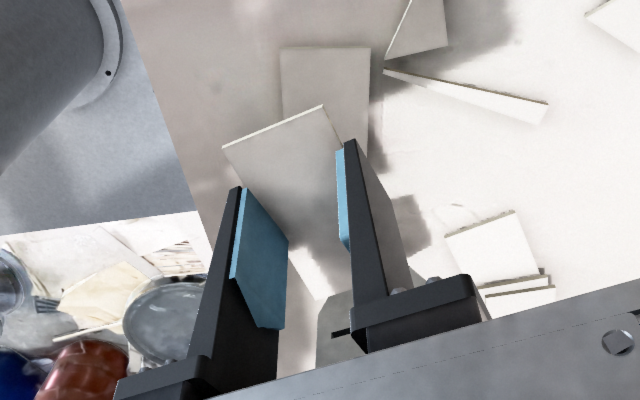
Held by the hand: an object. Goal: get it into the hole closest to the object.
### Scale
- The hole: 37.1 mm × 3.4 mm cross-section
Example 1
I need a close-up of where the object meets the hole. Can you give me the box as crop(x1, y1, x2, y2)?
crop(200, 60, 540, 400)
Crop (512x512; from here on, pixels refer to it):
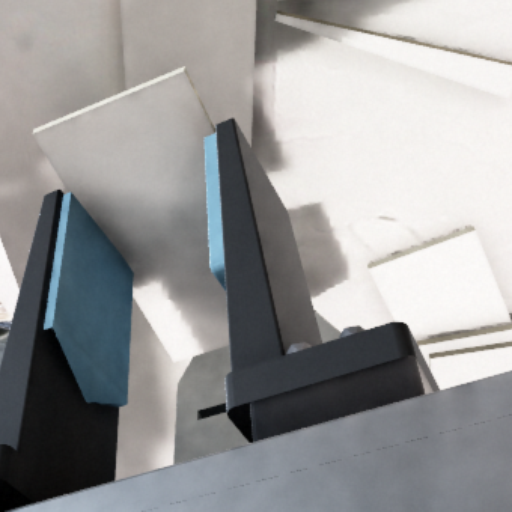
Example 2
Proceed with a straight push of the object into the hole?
Not yet. Shift the object 3 mm left and 4 mm away from the camera. Then push it straight in.
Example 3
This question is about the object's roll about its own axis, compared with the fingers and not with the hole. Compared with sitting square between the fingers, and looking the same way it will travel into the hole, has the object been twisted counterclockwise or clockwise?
counterclockwise
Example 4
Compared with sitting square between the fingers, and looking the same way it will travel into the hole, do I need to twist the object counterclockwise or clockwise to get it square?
clockwise
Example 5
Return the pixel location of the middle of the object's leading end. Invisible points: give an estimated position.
(238, 339)
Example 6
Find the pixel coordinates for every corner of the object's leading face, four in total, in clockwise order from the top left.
(174, 356), (305, 314), (306, 320), (173, 362)
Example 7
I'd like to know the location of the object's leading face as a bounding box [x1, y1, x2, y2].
[173, 314, 306, 362]
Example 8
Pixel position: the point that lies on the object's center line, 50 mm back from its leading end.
(152, 183)
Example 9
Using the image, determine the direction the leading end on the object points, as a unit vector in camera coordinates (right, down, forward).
[0.42, 0.77, 0.48]
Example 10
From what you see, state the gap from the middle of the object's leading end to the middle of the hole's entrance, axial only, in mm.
25 mm
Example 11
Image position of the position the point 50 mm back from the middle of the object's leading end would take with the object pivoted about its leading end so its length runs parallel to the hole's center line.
(153, 185)
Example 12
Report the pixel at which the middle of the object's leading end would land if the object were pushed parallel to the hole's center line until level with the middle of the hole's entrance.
(274, 403)
